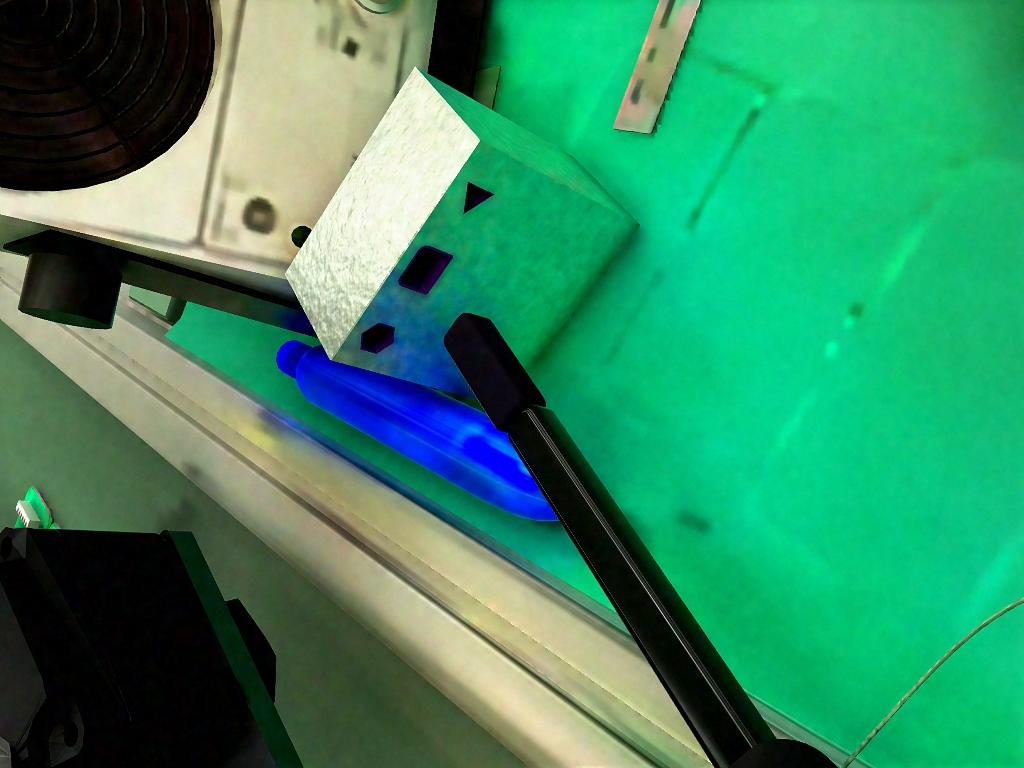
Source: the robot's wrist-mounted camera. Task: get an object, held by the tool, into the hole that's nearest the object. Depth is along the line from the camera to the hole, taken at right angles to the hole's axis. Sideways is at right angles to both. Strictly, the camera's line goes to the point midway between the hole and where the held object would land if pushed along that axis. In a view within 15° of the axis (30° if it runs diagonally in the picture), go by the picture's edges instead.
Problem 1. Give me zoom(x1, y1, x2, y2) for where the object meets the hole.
zoom(350, 190, 620, 460)
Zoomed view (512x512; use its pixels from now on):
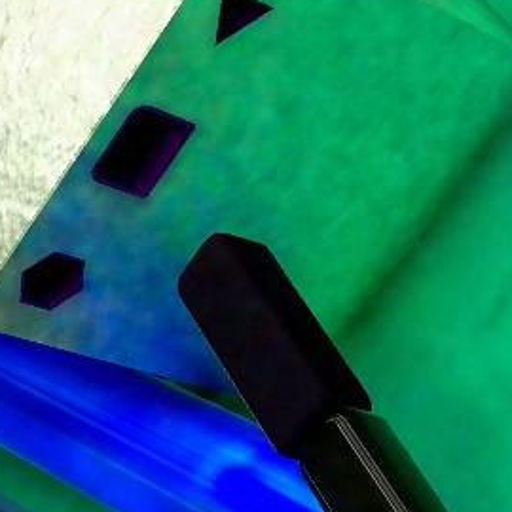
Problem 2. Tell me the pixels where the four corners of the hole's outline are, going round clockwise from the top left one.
[138, 106], [192, 127], [145, 194], [91, 175]
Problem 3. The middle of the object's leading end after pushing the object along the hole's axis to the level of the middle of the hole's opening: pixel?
[134, 144]
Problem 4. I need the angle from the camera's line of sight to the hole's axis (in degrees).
42.8
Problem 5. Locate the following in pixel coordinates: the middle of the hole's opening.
[142, 151]
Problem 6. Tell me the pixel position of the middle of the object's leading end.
[213, 259]
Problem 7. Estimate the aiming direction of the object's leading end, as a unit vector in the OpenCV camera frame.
[-0.44, -0.67, 0.59]
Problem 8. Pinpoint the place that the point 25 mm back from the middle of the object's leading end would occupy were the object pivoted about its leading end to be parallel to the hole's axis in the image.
[288, 367]
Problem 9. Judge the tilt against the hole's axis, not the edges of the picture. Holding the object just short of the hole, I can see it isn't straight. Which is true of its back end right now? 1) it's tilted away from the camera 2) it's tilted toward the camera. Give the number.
1
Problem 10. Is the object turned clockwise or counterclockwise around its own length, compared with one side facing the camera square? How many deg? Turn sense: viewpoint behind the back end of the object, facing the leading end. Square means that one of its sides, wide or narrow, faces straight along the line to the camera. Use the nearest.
30.3 degrees counterclockwise
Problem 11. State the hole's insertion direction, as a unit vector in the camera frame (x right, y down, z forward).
[-0.45, -0.64, 0.63]
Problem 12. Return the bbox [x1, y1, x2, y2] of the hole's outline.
[91, 106, 192, 194]
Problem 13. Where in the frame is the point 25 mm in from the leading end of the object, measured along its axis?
[287, 373]
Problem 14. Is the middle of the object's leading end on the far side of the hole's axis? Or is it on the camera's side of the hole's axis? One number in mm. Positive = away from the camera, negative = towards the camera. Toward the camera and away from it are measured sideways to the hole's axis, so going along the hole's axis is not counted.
-2.2
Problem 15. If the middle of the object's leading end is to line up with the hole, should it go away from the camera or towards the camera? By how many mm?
2.2 mm away
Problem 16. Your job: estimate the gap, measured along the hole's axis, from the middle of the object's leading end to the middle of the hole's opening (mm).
30.4
